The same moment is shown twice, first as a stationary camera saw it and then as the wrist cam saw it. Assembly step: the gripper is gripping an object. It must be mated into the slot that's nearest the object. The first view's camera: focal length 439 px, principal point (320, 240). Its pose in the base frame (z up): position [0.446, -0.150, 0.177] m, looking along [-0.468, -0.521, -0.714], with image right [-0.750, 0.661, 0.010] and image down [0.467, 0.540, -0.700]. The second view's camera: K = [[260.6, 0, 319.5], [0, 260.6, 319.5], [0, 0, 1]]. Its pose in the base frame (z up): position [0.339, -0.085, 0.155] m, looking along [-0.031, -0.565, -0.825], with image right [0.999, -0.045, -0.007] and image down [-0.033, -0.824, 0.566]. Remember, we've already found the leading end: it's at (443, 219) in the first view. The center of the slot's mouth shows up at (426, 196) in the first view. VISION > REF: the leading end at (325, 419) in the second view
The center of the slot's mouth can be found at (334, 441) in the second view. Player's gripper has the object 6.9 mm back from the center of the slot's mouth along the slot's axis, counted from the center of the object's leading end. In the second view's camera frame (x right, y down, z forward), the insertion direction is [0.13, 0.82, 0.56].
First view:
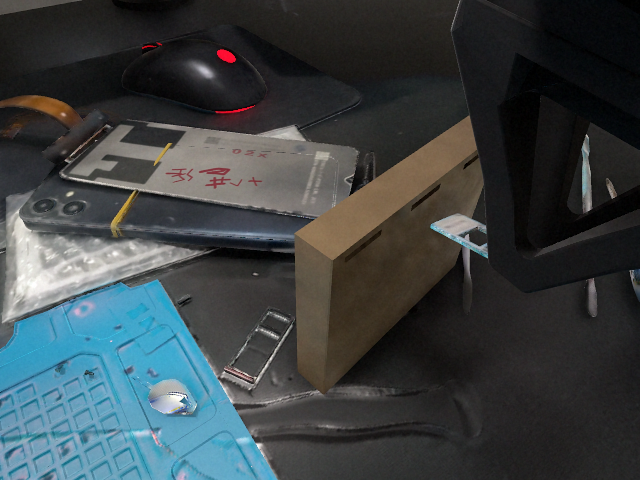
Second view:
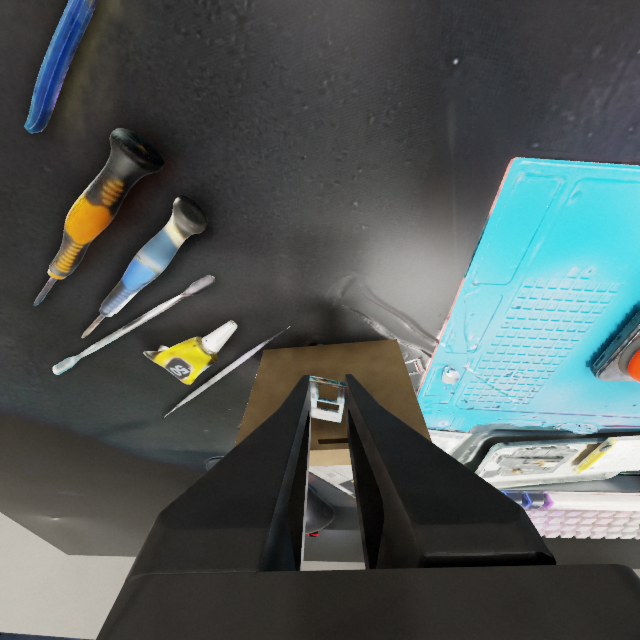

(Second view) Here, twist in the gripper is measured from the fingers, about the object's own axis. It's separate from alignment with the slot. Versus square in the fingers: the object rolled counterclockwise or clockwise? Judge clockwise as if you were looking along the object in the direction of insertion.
clockwise
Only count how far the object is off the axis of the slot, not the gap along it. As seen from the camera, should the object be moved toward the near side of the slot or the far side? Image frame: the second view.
near
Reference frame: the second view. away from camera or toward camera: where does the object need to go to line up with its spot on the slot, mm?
toward camera, 8.8 mm
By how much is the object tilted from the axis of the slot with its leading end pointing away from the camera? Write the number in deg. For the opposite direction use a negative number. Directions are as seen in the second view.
12
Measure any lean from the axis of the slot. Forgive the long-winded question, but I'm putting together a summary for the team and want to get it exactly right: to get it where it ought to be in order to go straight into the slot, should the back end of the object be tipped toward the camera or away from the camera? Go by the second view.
Away
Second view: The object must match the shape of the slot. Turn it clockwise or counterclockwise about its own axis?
counterclockwise
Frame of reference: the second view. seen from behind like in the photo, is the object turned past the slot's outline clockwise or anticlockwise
clockwise
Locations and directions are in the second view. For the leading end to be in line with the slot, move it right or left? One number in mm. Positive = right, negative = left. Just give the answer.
2.3
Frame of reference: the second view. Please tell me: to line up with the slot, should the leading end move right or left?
right
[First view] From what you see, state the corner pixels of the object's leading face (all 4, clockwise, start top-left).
(429, 223), (458, 212), (457, 215), (428, 226)
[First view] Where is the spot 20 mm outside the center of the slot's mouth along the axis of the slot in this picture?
(477, 224)
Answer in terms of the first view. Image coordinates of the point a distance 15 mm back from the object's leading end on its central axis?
(479, 237)
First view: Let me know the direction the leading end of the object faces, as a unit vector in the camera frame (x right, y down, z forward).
[-0.60, -0.43, 0.68]
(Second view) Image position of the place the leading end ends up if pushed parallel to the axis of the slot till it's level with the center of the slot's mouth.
(327, 426)
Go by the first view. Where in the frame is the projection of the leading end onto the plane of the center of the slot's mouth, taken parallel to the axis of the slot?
(427, 210)
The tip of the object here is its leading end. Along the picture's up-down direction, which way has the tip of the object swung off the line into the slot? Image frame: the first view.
Downward
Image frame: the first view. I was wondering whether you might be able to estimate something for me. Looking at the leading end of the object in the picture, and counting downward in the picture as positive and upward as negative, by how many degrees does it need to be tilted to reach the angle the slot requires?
-2°
